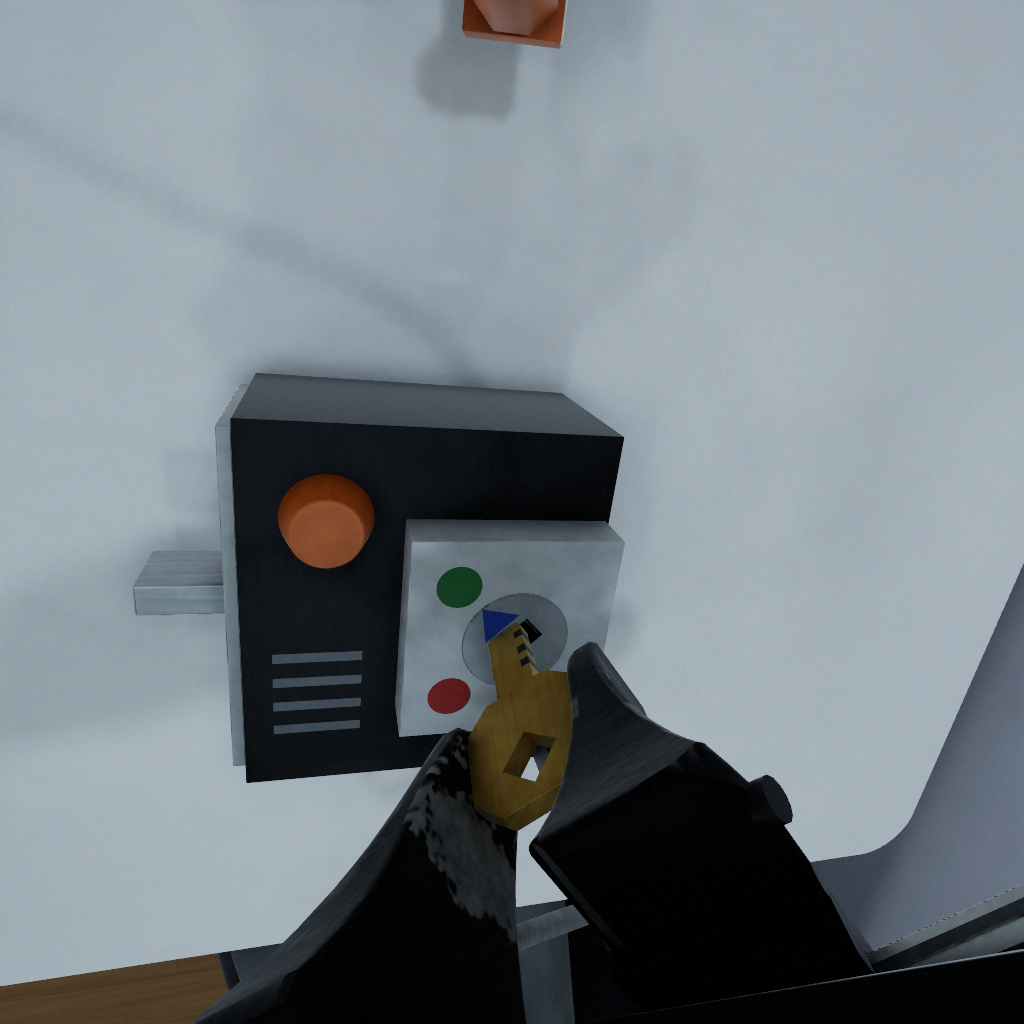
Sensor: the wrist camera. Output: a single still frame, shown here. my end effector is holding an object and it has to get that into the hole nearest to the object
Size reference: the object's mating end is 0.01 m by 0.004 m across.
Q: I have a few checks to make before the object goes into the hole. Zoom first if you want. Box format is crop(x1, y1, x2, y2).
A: crop(410, 530, 650, 770)
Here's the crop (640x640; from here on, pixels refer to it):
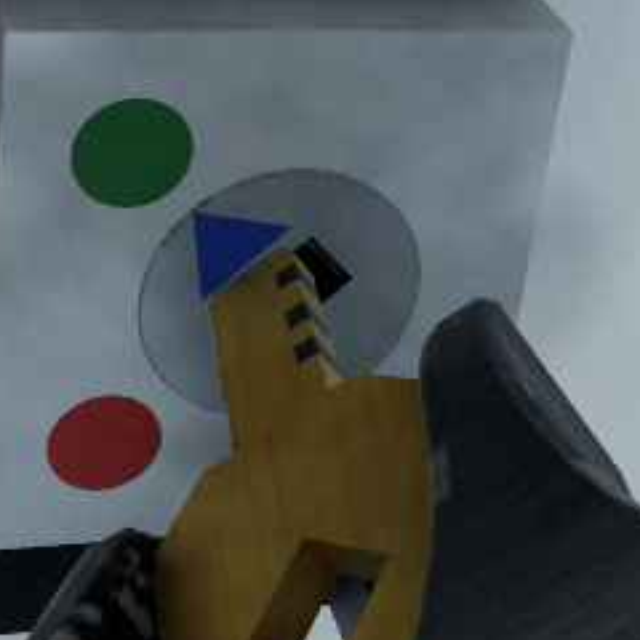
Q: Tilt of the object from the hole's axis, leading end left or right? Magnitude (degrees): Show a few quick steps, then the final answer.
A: Leading end at (255, 273)
30 mm back along its center line: (305, 488)
If it were straight, that would be at (341, 475)
The difference has a component of 38.2 px left
At about 12.35 px/mm, that's 38.2 / 12.35 = 3.1 mm
Its tail end leans asin(3.1 / 30) = 6° that way, so its leading end points right
Answer: Right, 6 deg
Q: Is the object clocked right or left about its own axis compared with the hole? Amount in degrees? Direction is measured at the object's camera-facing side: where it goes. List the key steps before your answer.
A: Across its leading end, its midline runs from (217, 298) to (293, 248)
Matched to the hole, that would run from (219, 300) to (291, 246)
So it's rolled about 3° right
Answer: Right, 3 deg
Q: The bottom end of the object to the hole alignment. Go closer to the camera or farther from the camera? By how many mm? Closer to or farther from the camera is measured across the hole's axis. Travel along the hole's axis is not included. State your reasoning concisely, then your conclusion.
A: Leading end at (255, 273), hole at (282, 298)
Gap along the axis ≈ 6.2 mm
Pushed straight in, it lands at (240, 239)
Its miss has a component of 71.1 px closer to the camera
Scale that way ≈ 8.11 px/mm
Offset = 71.1 / 8.11 = 8.8 mm
Answer: Farther, 8.8 mm
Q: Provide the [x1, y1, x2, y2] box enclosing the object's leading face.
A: [208, 238, 301, 308]
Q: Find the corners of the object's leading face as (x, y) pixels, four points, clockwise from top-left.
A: (208, 288), (284, 238), (301, 258), (226, 308)
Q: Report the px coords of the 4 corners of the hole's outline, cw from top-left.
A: (219, 318), (309, 243), (344, 278), (255, 351)
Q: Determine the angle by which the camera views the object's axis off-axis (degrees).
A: 36 deg
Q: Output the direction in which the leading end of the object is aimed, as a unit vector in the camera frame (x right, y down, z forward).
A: [-0.15, -0.42, 0.90]
